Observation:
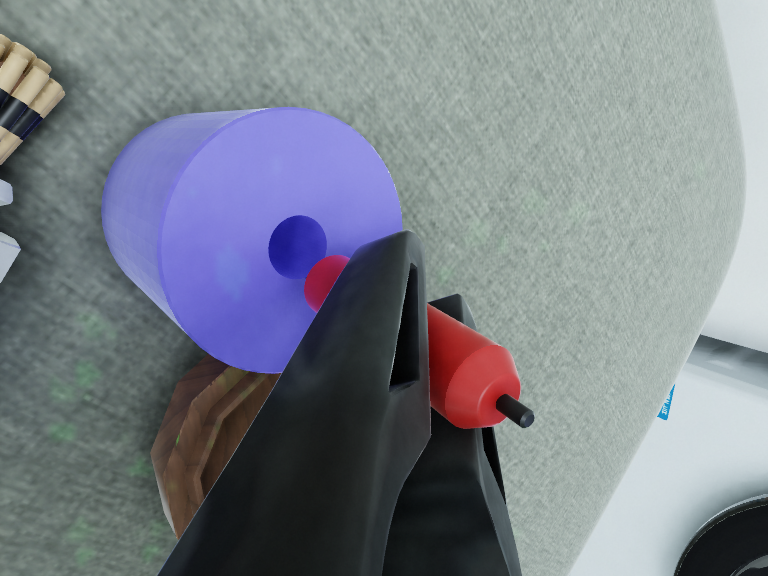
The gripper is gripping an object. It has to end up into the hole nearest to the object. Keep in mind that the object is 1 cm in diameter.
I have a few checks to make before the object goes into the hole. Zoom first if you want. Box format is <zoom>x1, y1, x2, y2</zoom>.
<zoom>230, 170, 540, 480</zoom>
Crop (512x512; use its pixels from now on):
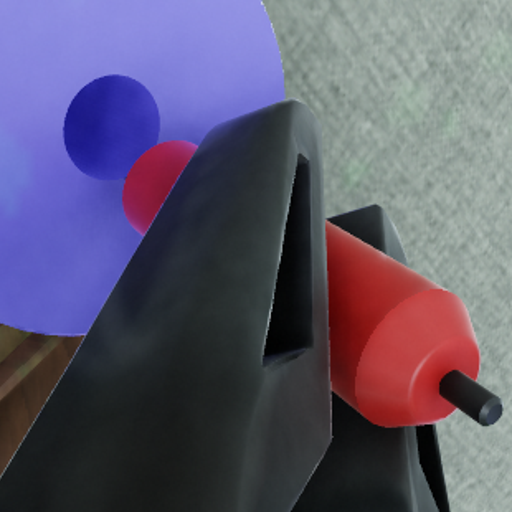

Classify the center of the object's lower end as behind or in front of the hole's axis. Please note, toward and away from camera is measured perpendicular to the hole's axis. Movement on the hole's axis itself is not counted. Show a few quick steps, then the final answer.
Leading end at [168, 189], hole at [113, 128]
Gap along the axis ≈ 8.7 mm
Pushed straight in, it lands at [126, 170]
Its miss has a component of 28.0 px away from the viewer
Scale that way ≈ 8.58 px/mm
Offset = 28.0 / 8.58 = 3.3 mm
Final answer: behind

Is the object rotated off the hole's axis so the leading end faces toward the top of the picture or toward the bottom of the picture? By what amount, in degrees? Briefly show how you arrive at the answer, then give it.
Leading end at [168, 189]
30 mm back along its center line: [366, 326]
If it were straight, that would be at [387, 285]
The difference has a component of 45.3 px toward the bottom of the picture
At about 14.31 px/mm, that's 45.3 / 14.31 = 3.2 mm
Its tail end leans asin(3.2 / 30) = 6° that way, so its leading end points toward the top of the picture
Final answer: 6° up

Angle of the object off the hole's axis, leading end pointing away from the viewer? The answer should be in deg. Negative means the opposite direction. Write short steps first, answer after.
If it were straight, the object would be seen about 34° from end-on
It's seen about 34° from end-on
Its tail end leans 34 - 34 = 0°
Final answer: 0

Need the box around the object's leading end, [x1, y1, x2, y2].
[121, 139, 213, 238]

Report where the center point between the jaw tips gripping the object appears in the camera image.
[345, 178]

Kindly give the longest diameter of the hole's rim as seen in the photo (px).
107

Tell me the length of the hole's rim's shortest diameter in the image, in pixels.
95

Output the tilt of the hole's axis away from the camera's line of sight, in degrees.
29

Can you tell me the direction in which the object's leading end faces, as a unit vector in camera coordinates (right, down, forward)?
[-0.54, -0.32, 0.78]
